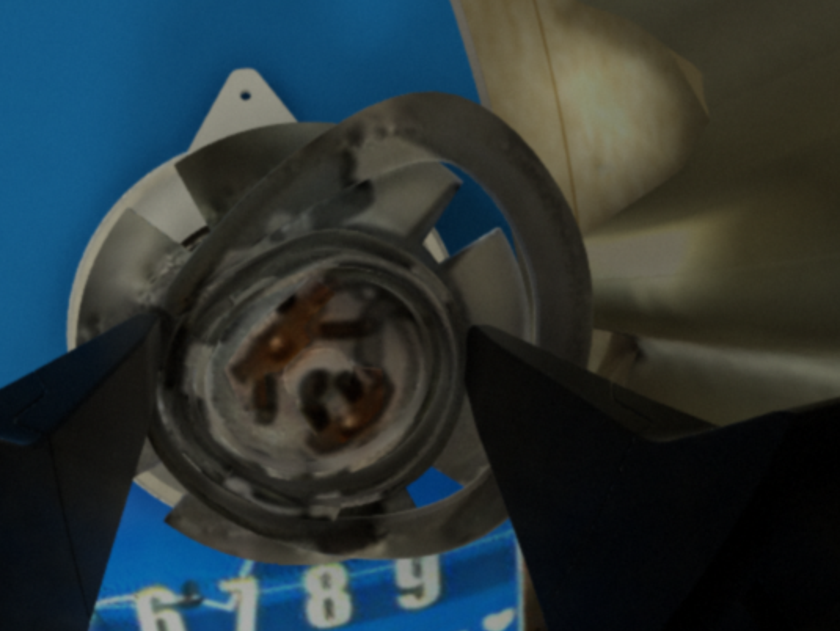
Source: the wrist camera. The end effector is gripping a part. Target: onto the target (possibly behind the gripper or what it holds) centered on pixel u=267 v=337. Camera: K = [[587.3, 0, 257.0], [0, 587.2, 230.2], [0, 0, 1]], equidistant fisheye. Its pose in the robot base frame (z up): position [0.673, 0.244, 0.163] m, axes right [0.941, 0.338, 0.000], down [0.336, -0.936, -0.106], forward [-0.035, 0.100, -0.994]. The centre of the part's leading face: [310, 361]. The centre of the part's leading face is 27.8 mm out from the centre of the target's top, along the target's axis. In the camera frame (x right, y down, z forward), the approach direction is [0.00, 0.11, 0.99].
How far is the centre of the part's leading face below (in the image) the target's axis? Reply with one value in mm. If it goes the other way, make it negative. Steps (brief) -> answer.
Leading end at [310, 361], target at [267, 337]
Gap along the axis ≈ 27.8 mm
Pushed straight on, it lands at [300, 348]
Its miss has a component of 11.4 px down in the image
Scale that way ≈ 3.84 px/mm
Offset = 11.4 / 3.84 = 3.0 mm
So: 3.0
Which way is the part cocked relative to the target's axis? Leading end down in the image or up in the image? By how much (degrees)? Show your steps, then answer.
Leading end at [310, 361]
10 mm back along its center line: [315, 373]
If it were straight, that would be at [315, 367]
The difference has a component of 6.5 px down in the image
At about 5.04 px/mm, that's 6.5 / 5.04 = 1.3 mm
Its rear end leans asin(1.3 / 10) = 7° that way, so its leading end points up in the image
So: Up, 7°
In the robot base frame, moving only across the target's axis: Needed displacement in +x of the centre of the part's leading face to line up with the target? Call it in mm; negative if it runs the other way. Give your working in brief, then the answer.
Move right ≈ -8.7 mm, along [0.94, 0.34, 0.00]
Move down in the image ≈ -3.0 mm, along [0.34, -0.94, 0.00]
x: -8.7 × 0.94 + -3.0 × 0.34 = -9.2 mm
So: -9.2
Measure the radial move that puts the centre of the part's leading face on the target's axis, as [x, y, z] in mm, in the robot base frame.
[-9.2, -0.2, 0.0]
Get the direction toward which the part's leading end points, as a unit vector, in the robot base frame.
[-0.05, 0.12, -0.99]
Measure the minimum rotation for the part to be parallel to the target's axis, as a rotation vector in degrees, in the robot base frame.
[-7, -3, 0]
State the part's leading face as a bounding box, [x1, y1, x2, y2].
[78, 124, 526, 560]
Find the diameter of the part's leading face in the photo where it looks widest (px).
450 px
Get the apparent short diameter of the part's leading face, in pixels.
431 px
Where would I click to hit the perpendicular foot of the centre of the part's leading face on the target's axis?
[269, 347]
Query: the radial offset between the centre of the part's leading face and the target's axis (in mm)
9.2 mm
